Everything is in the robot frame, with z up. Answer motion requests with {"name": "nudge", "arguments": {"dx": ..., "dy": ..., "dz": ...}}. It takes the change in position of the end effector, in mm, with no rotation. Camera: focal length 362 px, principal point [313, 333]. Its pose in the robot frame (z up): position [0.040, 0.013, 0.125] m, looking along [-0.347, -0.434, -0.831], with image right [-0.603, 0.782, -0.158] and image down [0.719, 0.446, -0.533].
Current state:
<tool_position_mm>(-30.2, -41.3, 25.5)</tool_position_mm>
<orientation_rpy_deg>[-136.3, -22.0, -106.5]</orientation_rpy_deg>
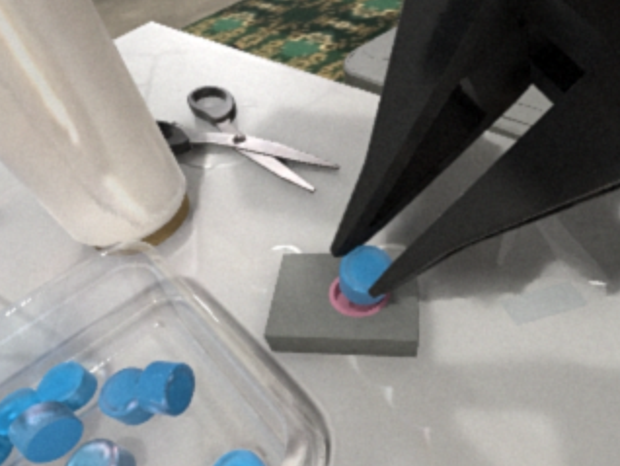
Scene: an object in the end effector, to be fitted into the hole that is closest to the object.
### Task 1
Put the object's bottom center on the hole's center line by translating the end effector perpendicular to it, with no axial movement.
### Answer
{"name": "nudge", "arguments": {"dx": 2.5, "dy": -0.4, "dz": 0.0}}

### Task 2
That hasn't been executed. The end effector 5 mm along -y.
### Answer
{"name": "nudge", "arguments": {"dx": 0.0, "dy": -5.0, "dz": 0.0}}
